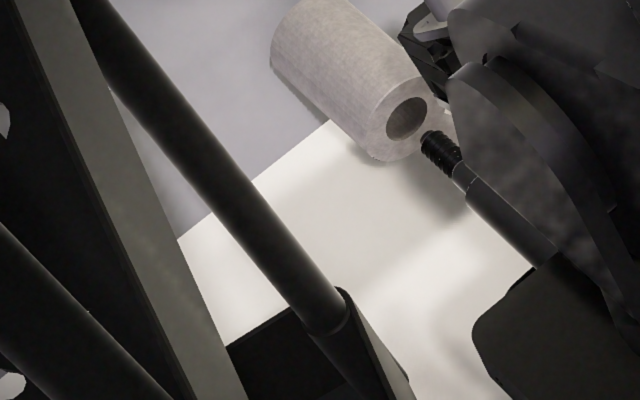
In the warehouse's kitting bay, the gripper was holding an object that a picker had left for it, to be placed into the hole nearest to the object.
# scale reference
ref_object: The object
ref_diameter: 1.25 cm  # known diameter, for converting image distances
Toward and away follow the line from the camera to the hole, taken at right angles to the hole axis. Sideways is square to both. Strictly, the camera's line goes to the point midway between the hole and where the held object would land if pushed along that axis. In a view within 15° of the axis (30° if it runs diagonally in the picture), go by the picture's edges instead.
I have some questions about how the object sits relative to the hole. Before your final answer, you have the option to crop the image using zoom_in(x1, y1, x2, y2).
zoom_in(330, 50, 510, 230)
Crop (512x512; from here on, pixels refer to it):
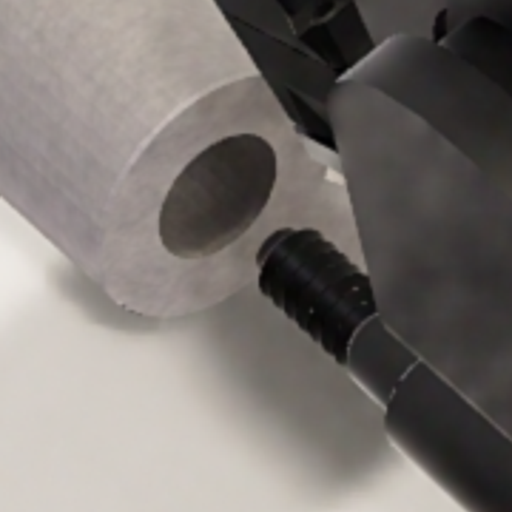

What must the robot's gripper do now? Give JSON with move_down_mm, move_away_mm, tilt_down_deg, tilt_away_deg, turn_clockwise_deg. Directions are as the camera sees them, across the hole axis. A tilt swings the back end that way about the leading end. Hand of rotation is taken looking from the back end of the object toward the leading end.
{"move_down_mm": -0.1, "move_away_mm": -0.6, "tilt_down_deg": -1, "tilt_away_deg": 0, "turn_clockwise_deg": 0}
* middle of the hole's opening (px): (218, 196)
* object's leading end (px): (277, 250)
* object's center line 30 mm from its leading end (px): (466, 422)
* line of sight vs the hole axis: 53°
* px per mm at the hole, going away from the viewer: 6.1
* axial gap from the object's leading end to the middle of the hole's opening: 9.3 mm
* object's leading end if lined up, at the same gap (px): (275, 247)
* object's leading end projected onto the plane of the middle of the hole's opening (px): (220, 199)
